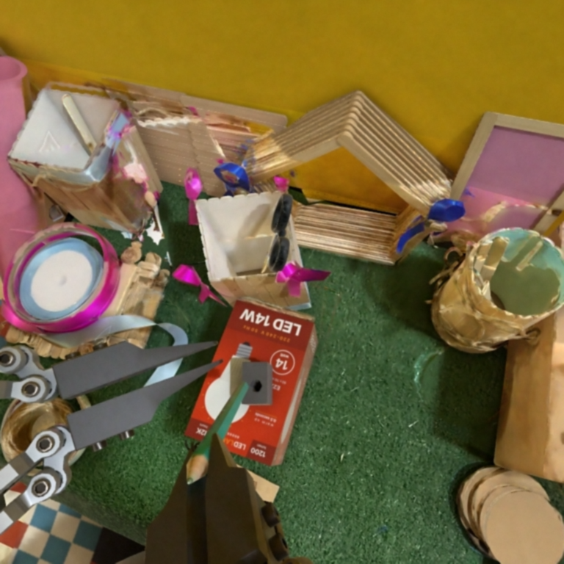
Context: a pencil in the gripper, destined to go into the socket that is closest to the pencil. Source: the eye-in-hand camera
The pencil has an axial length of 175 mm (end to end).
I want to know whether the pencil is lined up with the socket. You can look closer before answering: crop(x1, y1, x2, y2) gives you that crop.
crop(200, 330, 300, 430)
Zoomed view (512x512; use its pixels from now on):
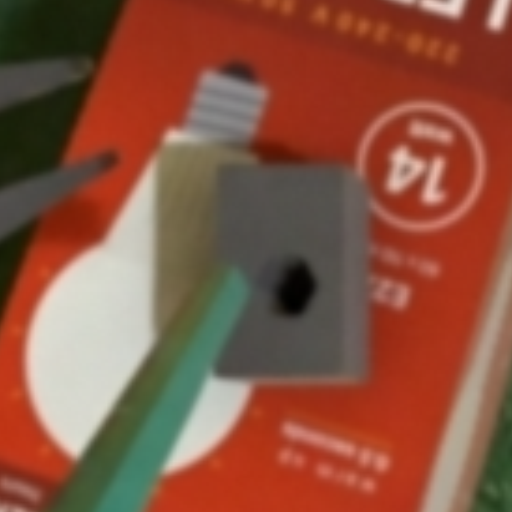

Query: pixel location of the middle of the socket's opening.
(285, 285)

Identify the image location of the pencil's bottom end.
(221, 290)

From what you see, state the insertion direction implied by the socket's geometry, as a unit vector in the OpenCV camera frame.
[0.12, 0.30, 0.95]

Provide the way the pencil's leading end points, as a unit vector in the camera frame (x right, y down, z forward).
[0.00, 0.09, 1.00]

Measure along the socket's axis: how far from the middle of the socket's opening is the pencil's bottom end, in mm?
Hard to tell when looking along the axis: roughly 4 to 39 mm. A look from the side would help.

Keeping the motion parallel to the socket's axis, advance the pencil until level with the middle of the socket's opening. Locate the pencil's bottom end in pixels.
(266, 306)

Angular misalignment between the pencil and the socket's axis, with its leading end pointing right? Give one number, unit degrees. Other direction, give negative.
-7

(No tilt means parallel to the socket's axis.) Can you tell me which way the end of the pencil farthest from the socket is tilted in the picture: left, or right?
Right

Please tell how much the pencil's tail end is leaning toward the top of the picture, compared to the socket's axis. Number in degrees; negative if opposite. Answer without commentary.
-13

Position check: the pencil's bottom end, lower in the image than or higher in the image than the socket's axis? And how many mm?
lower, 3 mm

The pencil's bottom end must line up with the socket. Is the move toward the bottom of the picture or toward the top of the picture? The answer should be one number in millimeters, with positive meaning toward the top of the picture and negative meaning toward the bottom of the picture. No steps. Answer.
3
